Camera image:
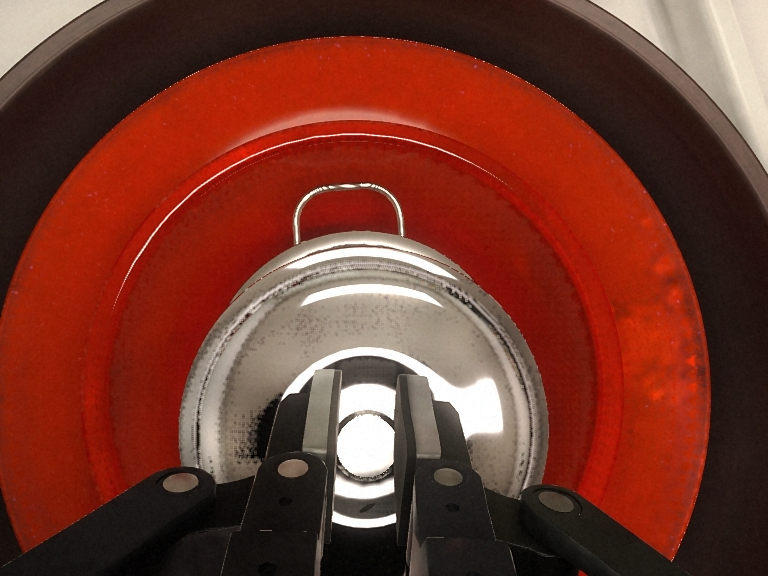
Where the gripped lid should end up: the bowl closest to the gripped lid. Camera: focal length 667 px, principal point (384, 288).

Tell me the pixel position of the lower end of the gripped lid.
(365, 430)
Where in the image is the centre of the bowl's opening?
(358, 381)
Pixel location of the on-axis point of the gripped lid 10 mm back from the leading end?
(366, 439)
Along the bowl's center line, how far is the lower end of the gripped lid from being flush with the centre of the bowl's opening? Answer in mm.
Hard to tell from nearly end-on: probably 7 to 28 mm. A side view would settle it.
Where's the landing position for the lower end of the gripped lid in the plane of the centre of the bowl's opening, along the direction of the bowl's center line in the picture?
(363, 423)
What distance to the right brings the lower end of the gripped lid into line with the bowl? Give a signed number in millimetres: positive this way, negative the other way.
-1.5
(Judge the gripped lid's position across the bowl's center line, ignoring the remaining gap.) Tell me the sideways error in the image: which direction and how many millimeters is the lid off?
Right, 1.5 mm
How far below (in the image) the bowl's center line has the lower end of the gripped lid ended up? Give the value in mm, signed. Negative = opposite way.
12.4
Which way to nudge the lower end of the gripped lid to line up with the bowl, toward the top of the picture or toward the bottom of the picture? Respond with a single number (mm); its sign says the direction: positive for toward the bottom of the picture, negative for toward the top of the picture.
-12.4
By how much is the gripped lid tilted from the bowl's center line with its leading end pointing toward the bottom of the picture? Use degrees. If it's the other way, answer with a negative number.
-7
